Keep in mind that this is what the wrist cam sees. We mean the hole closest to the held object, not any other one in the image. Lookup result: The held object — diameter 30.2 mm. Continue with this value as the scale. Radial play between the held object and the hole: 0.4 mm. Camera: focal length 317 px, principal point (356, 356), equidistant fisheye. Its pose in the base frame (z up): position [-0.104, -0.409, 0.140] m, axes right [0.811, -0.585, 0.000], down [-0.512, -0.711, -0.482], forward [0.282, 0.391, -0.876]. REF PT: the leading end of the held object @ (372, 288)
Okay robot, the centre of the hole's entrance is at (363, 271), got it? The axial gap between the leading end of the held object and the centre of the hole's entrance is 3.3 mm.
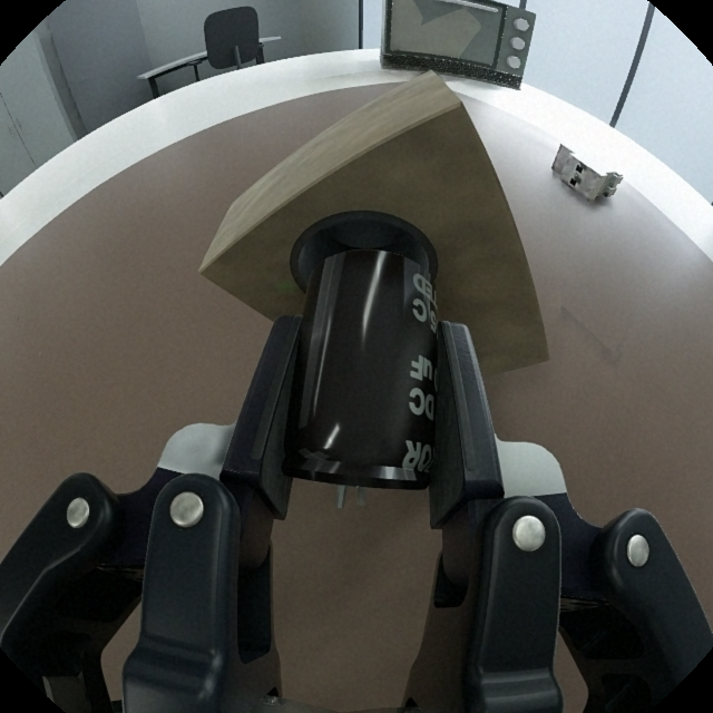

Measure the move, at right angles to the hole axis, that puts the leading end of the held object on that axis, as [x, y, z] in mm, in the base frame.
[-1.8, 1.4, 2.4]
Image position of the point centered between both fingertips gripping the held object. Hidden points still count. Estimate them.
(369, 349)
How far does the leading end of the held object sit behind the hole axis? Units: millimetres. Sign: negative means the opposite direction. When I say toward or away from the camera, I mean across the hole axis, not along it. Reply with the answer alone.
2
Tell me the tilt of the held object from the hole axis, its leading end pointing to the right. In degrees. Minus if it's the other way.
4
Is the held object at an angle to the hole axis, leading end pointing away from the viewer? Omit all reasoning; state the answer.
No
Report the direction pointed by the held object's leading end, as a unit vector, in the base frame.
[0.66, 0.74, 0.13]
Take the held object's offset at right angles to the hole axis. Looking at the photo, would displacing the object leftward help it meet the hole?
Yes
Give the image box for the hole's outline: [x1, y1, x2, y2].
[298, 218, 428, 310]
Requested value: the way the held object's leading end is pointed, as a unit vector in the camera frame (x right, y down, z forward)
[0.10, -0.93, 0.36]
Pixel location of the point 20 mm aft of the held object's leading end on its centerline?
(364, 367)
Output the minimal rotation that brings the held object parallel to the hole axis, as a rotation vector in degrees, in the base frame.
[-6, 5, 4]
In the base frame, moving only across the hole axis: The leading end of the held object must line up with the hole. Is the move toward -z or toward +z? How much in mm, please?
+z, 2 mm
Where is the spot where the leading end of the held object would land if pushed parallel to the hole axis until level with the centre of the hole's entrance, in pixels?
(372, 278)
